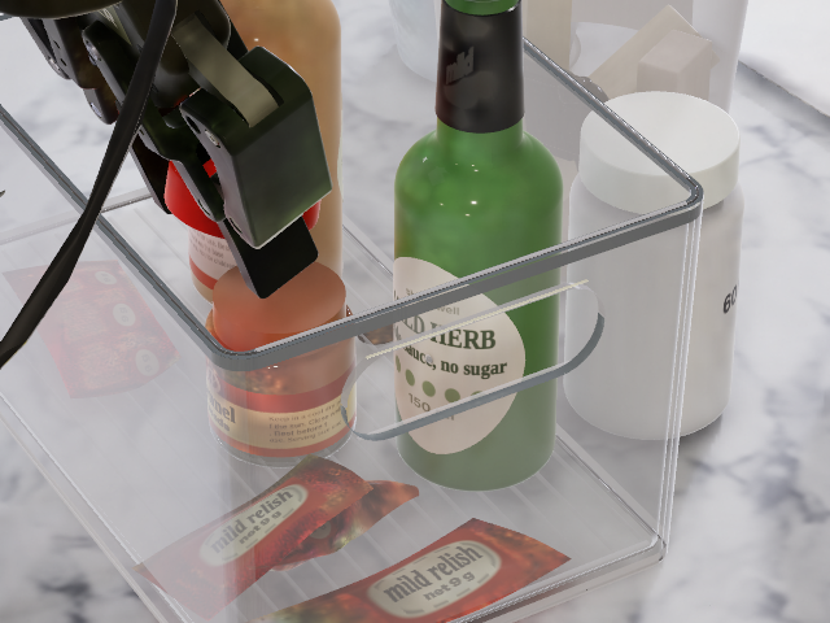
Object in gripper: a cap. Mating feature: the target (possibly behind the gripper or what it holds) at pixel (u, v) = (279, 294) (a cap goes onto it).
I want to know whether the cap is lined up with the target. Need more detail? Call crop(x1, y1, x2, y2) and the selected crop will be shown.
crop(50, 110, 440, 500)
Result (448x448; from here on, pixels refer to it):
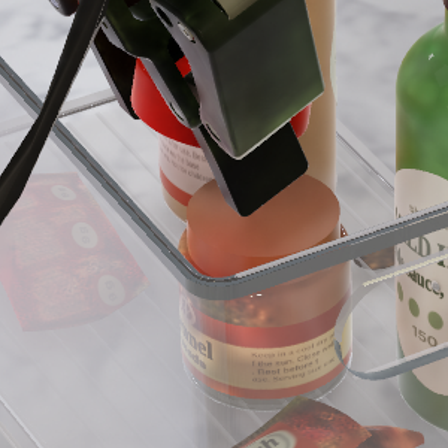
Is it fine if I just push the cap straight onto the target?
Not yet. Tilt the cap's tail end 9.1° to the left and 6.2° nearer to the camera, pivoting on its bottom. Move the cap 10.0 mm to the right and 12.0 mm further from the camera. Then guide it straight on.
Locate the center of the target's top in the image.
(263, 211)
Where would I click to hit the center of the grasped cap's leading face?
(219, 109)
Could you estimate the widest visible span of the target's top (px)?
155 px
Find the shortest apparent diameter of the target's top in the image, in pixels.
89 px
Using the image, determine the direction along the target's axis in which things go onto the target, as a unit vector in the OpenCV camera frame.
[0.00, 0.81, 0.58]
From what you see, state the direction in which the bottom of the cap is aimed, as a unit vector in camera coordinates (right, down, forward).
[-0.15, 0.86, 0.48]
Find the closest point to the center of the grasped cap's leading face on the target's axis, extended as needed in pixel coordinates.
(259, 81)
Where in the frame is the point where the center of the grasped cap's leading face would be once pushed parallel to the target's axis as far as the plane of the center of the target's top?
(224, 240)
